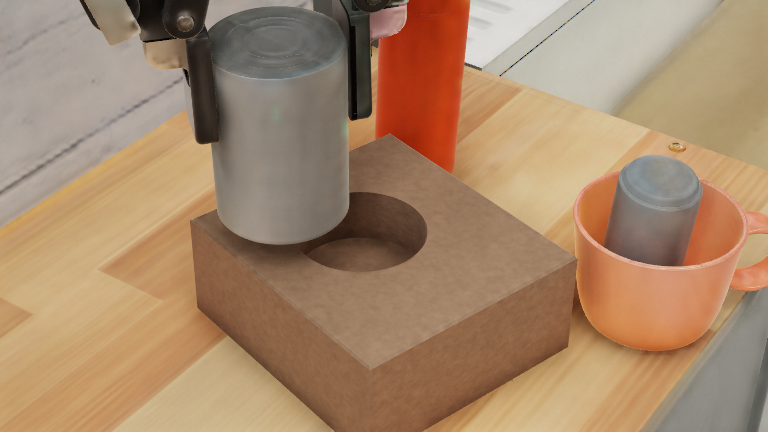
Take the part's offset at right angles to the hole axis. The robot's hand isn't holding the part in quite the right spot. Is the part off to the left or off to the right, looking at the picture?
It's off to the left.
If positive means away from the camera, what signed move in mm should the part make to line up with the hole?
+1.6 mm
